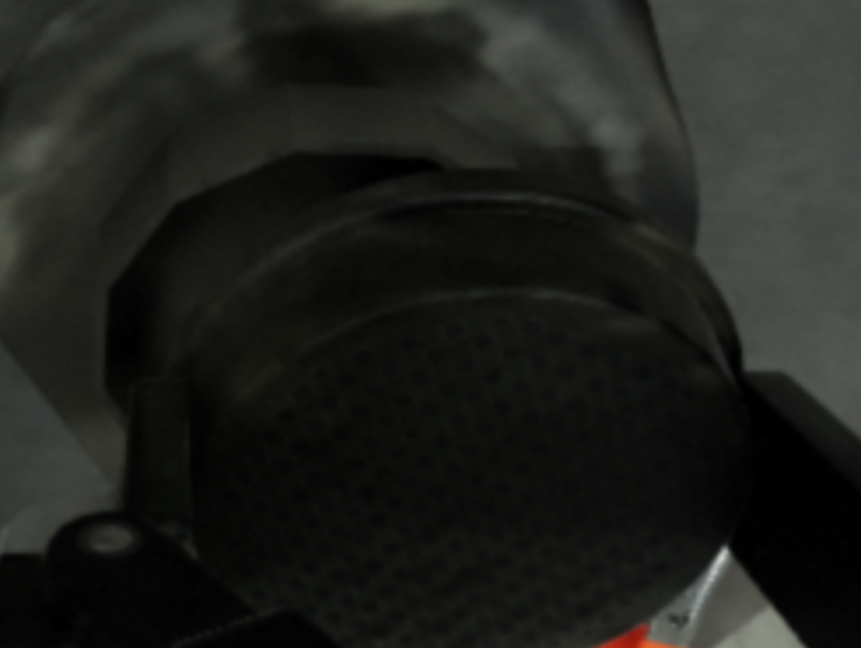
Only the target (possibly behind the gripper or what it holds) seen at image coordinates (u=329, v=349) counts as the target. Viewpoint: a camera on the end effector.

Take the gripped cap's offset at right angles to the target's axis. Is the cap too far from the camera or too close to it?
Too far from the camera, by 10.1 mm.
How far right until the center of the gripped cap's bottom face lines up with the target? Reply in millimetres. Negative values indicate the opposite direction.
-12.5
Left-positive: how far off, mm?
-12.5 mm
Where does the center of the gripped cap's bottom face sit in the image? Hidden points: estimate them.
x=441, y=409
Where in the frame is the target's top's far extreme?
x=371, y=513
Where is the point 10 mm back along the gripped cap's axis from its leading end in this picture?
x=455, y=463
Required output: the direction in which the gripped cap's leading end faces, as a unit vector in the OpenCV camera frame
[0.00, -0.62, 0.79]
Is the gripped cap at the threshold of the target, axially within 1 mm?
no
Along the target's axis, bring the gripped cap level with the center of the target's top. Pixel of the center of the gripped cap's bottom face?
x=435, y=386
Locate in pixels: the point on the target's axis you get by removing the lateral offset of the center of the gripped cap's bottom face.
x=333, y=372
